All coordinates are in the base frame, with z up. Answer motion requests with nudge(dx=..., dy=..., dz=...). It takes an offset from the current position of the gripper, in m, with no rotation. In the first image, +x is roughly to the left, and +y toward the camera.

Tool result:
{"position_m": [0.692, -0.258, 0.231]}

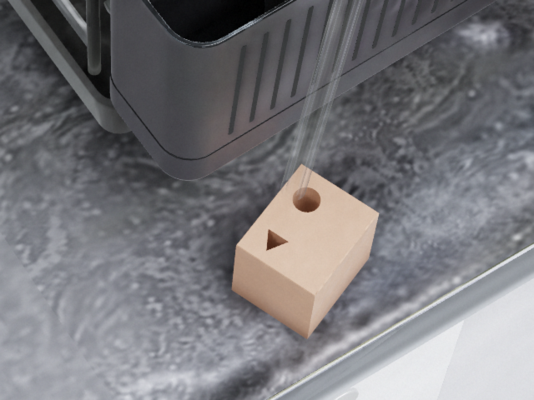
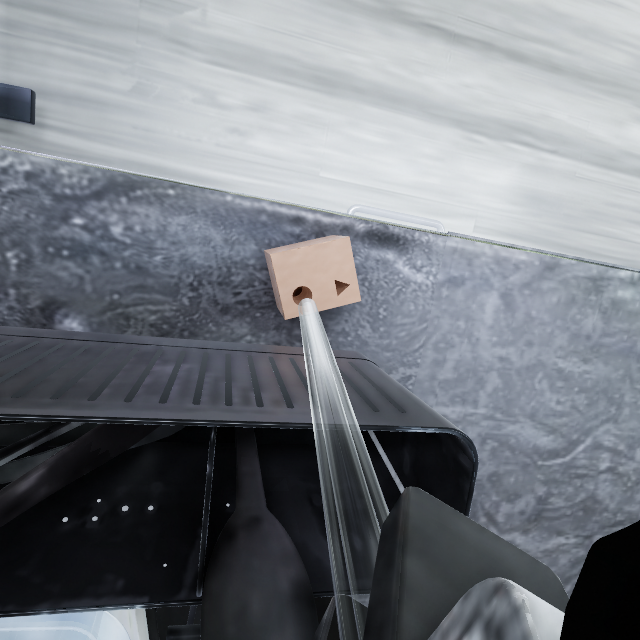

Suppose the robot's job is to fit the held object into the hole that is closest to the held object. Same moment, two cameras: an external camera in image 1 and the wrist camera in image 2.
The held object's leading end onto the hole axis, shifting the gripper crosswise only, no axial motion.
nudge(dx=-0.006, dy=0.002, dz=0.000)
